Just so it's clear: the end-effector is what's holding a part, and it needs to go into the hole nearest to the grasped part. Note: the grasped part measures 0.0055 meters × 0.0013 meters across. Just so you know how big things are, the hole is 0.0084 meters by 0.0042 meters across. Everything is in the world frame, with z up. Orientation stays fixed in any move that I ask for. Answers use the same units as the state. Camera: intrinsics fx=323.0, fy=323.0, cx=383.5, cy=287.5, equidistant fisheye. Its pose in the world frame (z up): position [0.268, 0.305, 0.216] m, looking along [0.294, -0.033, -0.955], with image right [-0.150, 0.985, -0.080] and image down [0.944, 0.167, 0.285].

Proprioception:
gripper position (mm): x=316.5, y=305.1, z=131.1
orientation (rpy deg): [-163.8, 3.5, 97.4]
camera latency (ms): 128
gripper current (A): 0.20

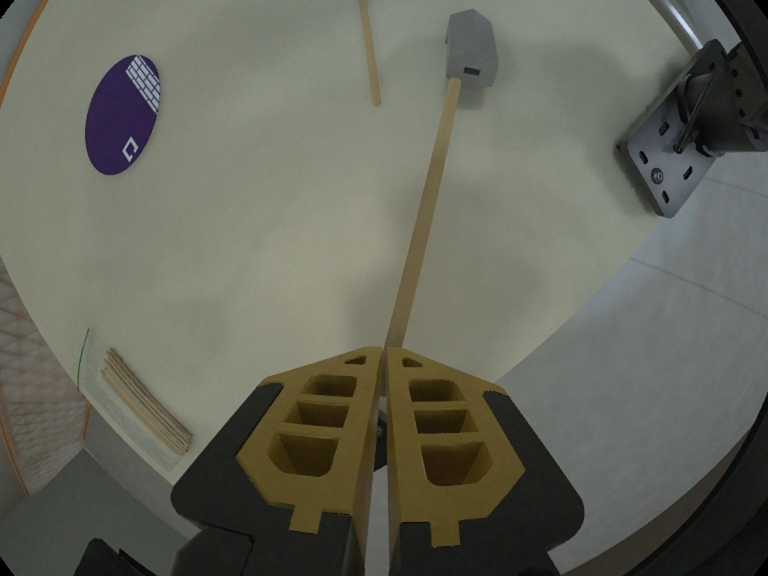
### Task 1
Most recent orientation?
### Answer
[-163.8, 3.5, 97.4]

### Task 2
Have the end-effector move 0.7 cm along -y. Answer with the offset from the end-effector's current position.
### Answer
x=0.0, y=-7.0, z=0.0

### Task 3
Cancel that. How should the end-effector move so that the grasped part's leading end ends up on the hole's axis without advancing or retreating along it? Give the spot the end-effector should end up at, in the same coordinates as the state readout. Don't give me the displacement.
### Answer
x=318.8, y=314.2, z=127.2
